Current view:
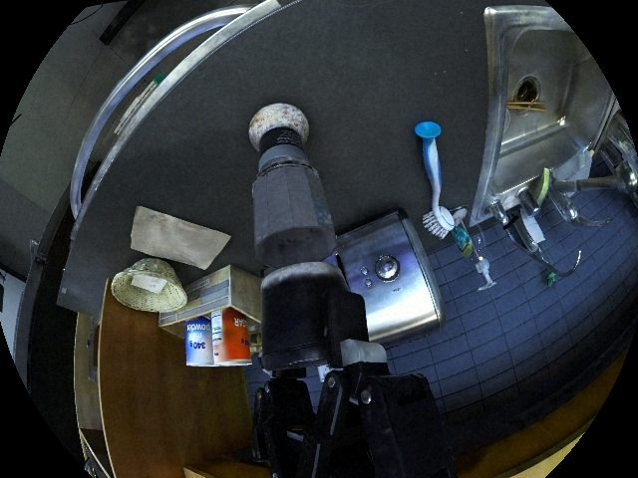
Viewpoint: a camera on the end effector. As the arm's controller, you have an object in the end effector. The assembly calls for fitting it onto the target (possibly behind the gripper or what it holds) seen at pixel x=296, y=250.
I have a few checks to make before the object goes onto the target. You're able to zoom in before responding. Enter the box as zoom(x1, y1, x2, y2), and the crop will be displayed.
zoom(170, 170, 410, 410)
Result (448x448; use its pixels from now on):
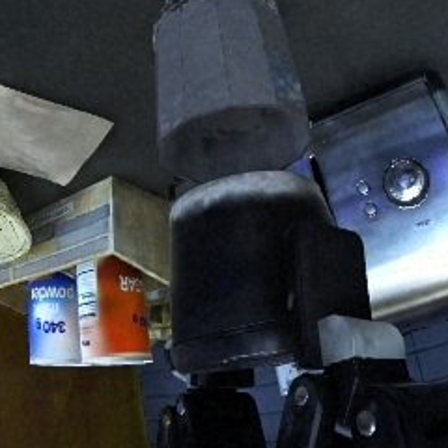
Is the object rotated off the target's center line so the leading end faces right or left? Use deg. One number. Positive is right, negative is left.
-0.5
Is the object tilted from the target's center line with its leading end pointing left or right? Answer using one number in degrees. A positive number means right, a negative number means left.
-0.5
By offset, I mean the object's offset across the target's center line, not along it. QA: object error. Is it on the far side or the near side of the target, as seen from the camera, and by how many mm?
Far side, 16.8 mm
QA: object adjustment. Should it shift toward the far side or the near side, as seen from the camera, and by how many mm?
Near side, 16.8 mm
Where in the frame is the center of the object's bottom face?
(245, 205)
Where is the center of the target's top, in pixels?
(236, 150)
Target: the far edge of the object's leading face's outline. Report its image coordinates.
(250, 229)
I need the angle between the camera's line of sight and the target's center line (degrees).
60.3 deg
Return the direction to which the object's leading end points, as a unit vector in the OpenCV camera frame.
[-0.20, -0.83, 0.53]
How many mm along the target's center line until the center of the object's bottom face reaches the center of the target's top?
12.0 mm
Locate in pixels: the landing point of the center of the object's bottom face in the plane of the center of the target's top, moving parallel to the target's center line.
(240, 173)
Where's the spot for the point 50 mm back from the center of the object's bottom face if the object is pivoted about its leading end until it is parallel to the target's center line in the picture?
(273, 355)
